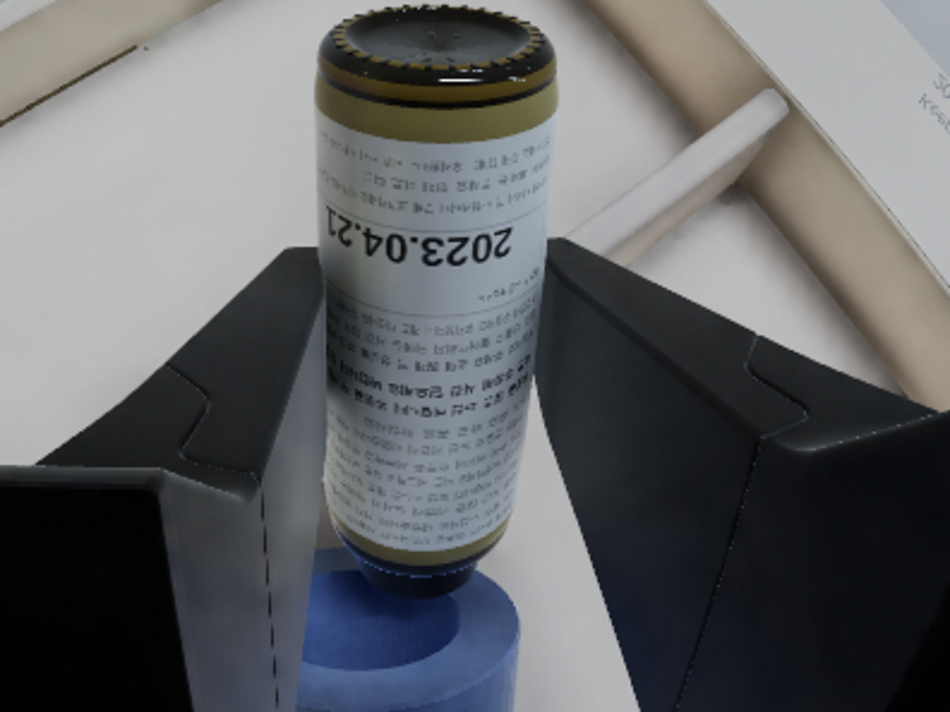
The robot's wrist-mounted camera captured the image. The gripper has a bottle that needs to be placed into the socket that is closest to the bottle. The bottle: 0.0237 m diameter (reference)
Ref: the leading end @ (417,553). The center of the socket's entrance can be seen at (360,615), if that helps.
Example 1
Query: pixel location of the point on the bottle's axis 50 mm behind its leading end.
(432,218)
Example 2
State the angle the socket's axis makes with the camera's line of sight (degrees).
58.9°
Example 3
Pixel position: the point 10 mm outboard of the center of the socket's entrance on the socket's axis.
(360,545)
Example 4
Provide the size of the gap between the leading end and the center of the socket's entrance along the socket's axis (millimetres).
3 mm
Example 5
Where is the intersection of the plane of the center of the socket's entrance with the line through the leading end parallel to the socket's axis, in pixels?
(417,575)
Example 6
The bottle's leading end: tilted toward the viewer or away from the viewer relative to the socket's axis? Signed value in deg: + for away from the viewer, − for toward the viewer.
20.1
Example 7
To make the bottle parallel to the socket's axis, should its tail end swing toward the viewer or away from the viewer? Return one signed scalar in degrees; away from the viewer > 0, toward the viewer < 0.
20.1
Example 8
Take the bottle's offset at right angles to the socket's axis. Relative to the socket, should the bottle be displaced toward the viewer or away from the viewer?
Toward the viewer
